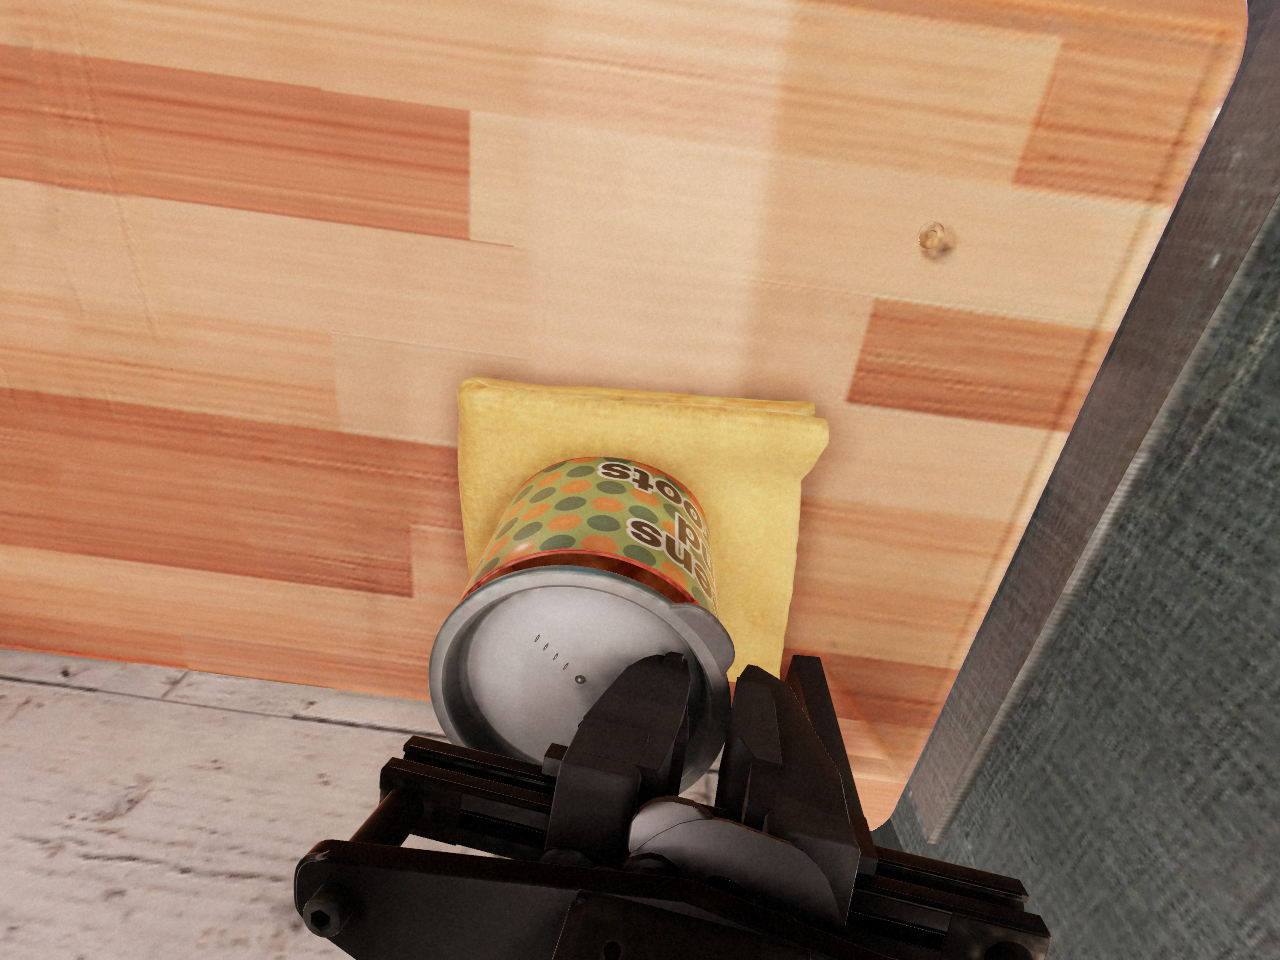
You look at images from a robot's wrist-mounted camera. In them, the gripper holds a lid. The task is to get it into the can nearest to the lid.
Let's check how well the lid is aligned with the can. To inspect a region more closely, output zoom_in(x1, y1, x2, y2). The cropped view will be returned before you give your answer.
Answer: zoom_in(430, 370, 900, 840)
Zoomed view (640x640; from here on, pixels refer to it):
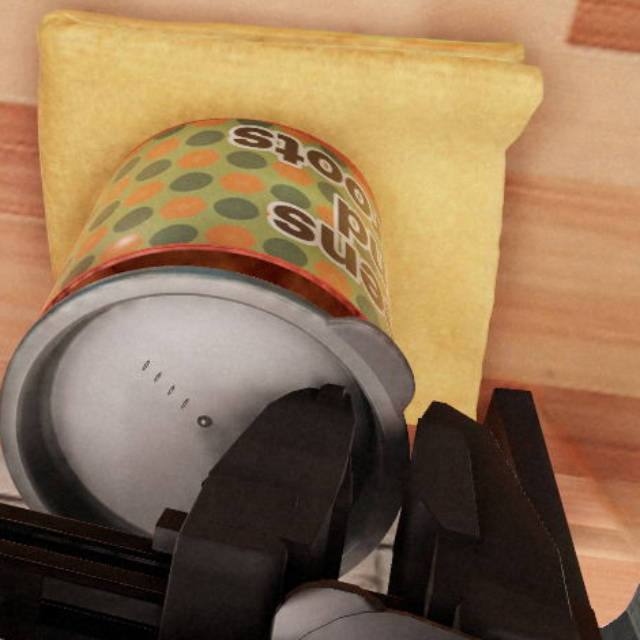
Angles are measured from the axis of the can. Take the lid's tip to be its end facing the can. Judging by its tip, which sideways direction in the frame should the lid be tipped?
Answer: Left
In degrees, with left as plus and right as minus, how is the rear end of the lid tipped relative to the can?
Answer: +4°
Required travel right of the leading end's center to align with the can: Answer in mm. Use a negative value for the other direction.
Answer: 0
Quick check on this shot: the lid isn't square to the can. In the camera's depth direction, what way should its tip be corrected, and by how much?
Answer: Toward the camera, 3°
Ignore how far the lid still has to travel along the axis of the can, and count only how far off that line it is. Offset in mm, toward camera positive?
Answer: -2 mm
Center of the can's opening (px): x=208, y=405
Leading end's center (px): x=206, y=426
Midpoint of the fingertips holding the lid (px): x=375, y=463
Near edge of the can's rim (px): x=237, y=253
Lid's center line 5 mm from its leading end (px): x=200, y=447
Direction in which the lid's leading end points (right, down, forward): [0.11, -0.37, 0.92]
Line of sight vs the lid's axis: 42 deg
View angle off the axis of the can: 43 deg
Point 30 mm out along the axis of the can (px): x=179, y=561
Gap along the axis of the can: 3 mm
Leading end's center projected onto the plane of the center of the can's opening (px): x=209, y=412
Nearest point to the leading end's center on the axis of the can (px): x=206, y=418
